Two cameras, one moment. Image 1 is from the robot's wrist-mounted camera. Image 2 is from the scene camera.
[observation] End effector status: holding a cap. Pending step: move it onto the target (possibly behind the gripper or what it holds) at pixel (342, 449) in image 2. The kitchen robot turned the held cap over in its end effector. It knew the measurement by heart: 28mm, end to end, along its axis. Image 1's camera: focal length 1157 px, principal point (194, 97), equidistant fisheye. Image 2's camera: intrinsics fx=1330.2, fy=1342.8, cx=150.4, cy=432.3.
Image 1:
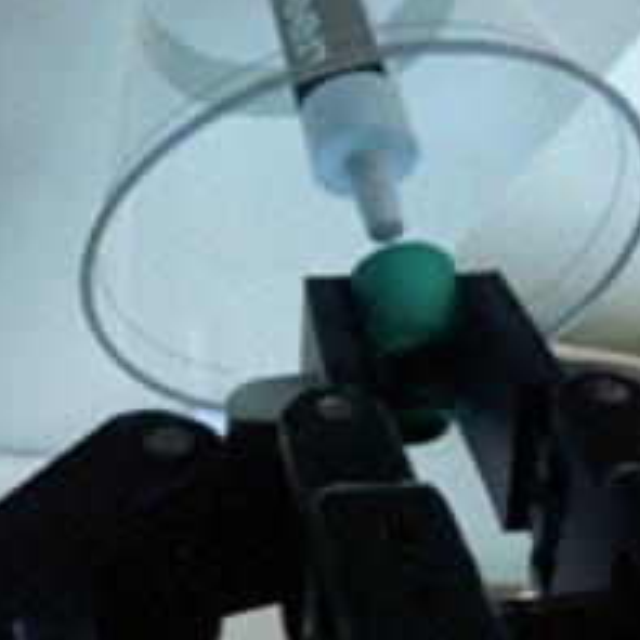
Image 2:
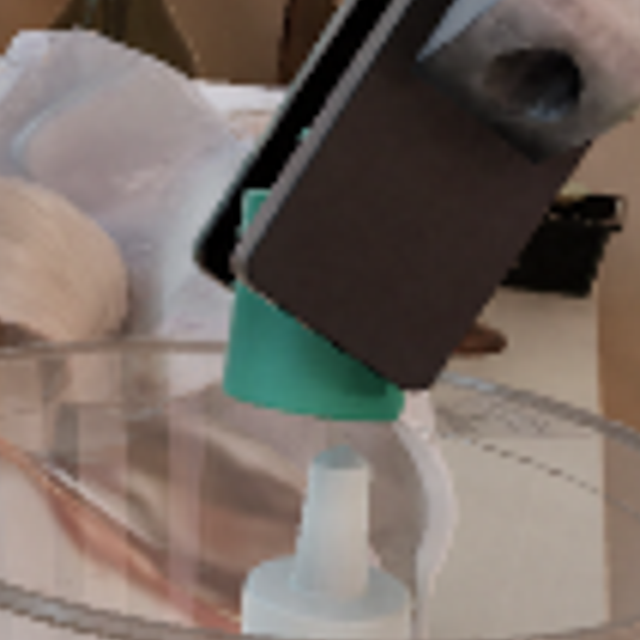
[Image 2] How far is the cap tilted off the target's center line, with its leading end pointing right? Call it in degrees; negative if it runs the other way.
-3
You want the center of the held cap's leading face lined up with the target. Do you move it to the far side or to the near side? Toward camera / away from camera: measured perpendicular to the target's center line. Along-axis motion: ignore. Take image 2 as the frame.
Far side
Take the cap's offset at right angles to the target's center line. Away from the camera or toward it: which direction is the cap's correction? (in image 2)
Away from the camera.
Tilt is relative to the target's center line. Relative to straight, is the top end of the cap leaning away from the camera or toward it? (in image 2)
It leans 10 degrees away from the camera.
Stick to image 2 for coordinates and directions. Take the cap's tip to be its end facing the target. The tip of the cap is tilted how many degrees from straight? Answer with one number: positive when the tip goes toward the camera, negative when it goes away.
+10°
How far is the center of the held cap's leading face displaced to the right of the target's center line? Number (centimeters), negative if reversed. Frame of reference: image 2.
-0.4
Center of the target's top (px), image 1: (389, 239)
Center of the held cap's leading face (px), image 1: (399, 279)
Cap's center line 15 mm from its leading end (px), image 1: (409, 356)
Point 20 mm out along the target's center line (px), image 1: (421, 348)
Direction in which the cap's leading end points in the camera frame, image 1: [0.03, -0.62, 0.78]
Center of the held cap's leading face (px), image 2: (310, 408)
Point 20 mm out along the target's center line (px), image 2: (364, 258)
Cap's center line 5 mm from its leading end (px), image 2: (317, 360)
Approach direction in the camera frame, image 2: [-0.07, 0.95, 0.30]
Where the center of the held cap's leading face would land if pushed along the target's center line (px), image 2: (305, 451)
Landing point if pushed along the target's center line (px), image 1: (392, 255)
